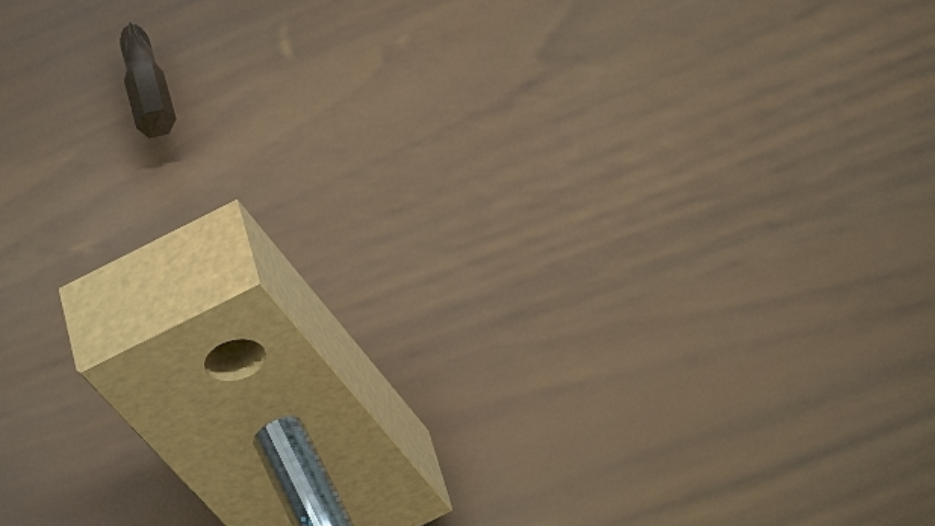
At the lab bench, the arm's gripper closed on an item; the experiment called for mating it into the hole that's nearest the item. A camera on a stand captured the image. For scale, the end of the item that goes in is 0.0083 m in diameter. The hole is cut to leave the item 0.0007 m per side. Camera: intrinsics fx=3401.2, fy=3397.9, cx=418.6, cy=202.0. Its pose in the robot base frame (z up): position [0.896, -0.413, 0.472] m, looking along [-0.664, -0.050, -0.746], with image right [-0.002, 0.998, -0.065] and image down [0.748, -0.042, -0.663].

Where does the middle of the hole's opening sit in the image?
[235, 360]
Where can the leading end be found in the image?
[277, 432]
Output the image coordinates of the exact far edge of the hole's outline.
[240, 379]
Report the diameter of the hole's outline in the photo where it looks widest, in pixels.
63 px
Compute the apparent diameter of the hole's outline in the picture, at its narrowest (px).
40 px
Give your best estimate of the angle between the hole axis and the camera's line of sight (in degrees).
51 deg
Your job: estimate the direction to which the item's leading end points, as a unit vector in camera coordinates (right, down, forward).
[-0.41, -0.76, 0.50]
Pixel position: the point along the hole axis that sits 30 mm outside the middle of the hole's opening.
[274, 509]
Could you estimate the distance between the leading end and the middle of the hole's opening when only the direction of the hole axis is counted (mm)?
17 mm
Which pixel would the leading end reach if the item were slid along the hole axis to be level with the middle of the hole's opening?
[255, 347]
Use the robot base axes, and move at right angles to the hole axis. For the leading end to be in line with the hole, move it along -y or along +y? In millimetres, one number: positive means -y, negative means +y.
3
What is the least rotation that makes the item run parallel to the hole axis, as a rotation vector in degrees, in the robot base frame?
[2, -9, -10]
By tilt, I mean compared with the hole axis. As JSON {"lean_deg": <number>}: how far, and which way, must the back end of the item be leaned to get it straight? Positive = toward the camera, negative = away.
{"lean_deg": 10}
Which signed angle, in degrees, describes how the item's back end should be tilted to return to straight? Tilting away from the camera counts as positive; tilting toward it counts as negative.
-10°
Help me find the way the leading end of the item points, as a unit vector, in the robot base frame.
[-0.90, -0.40, 0.16]
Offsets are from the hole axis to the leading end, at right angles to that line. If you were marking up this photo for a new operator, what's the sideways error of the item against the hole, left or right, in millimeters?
Right, 3 mm
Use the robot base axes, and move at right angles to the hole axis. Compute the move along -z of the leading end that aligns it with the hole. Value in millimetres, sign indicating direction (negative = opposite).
2
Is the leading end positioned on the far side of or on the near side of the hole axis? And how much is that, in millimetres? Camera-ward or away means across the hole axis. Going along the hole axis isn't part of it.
near side, 2 mm
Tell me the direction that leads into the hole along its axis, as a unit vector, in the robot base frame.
[-0.97, -0.23, 0.00]
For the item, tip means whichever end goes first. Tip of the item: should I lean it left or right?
Right.
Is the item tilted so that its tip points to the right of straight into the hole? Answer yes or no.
no
